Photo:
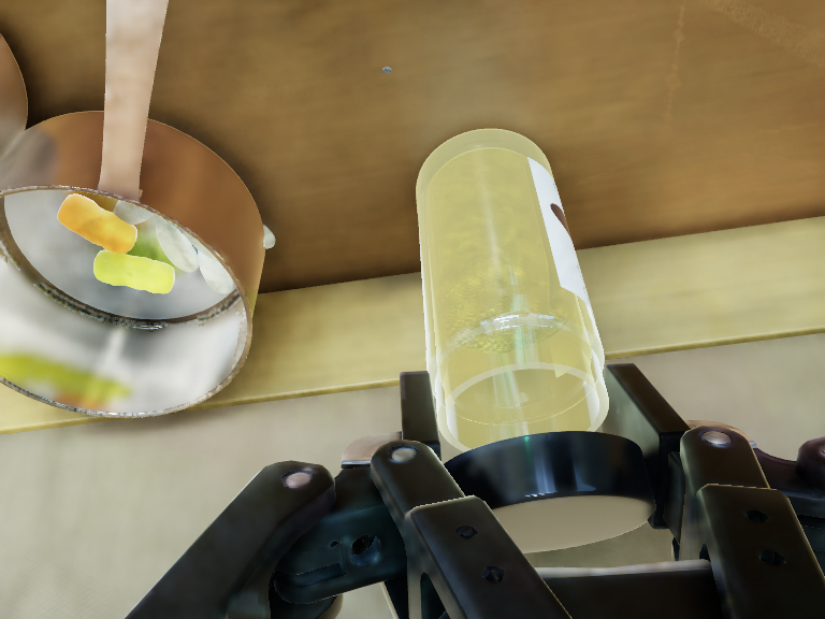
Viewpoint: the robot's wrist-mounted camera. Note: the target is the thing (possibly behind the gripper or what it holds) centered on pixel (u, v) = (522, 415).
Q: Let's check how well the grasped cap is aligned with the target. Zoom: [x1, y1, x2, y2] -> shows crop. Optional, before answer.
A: [400, 190, 790, 580]
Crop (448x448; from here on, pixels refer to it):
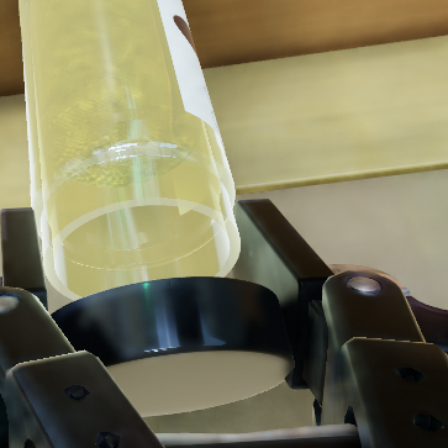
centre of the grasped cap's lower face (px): (156, 322)
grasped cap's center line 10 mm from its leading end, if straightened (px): (165, 372)
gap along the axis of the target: 14.0 mm
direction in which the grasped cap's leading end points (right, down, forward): [-0.08, -0.85, 0.53]
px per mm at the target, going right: 5.1
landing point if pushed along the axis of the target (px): (145, 258)
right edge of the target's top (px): (241, 244)

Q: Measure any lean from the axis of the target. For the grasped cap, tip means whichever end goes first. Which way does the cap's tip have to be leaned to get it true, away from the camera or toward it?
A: Away

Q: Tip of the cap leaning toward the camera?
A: Yes
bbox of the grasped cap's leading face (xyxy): [37, 275, 277, 358]
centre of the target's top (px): (141, 259)
